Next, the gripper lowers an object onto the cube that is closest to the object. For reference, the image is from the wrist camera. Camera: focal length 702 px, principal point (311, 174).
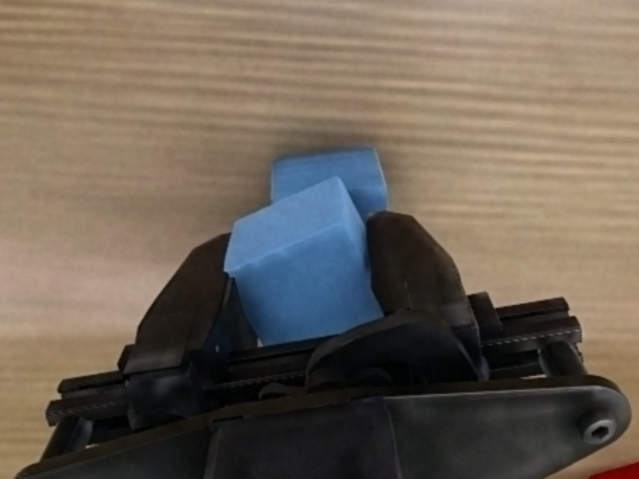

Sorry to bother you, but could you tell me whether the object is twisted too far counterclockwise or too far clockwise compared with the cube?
Counterclockwise
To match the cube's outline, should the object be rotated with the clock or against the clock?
with
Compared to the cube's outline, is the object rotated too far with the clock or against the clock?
against
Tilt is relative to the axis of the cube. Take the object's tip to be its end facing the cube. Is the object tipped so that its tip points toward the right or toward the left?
Its tip points toward the right.
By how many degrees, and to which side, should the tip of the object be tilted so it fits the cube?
3.5° to the left
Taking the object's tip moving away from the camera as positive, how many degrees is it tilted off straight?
3.0°
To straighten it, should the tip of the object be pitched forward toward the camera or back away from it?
The tip should be pitched forward toward the camera.
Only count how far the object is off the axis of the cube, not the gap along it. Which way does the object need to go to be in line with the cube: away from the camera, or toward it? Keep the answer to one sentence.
It needs to go away from the camera.
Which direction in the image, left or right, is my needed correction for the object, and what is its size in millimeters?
Right, 6 mm
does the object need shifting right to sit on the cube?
yes
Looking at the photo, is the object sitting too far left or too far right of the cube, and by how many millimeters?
Too far left, 6 mm
